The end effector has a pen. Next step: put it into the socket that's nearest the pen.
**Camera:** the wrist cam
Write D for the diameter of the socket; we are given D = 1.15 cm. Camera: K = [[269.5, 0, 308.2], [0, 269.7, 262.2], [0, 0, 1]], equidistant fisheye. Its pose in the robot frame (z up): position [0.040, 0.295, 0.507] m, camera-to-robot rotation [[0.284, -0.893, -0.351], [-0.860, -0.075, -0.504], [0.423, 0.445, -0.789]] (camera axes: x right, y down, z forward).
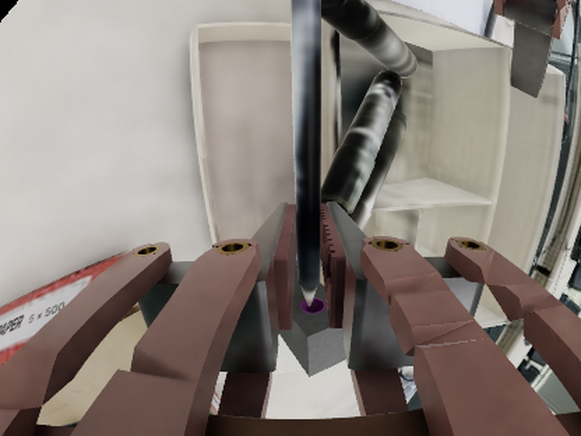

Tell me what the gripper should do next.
Tilt the pen's tail end 9° away from the camera, pivoting on its leading end. Shift the pen 1.9 mm right and 0.7 mm away from the camera. Then slide it straight in.
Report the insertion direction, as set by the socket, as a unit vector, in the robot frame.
[-0.94, -0.34, 0.00]
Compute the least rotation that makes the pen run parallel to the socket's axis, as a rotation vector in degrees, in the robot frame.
[-3, 8, -3]
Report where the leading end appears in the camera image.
(309, 305)
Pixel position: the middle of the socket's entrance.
(312, 305)
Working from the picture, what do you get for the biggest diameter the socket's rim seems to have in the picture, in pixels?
22 px
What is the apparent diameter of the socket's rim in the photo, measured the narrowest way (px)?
14 px
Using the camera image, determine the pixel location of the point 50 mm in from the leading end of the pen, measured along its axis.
(308, 222)
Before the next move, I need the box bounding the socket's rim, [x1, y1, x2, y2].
[302, 298, 323, 312]
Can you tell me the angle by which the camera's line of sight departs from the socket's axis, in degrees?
51°
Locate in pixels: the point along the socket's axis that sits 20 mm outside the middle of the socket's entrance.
(312, 273)
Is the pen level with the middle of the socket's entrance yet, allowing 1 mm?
yes
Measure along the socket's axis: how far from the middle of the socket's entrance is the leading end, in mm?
0.3 mm
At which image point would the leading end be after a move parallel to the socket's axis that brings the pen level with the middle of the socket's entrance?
(309, 306)
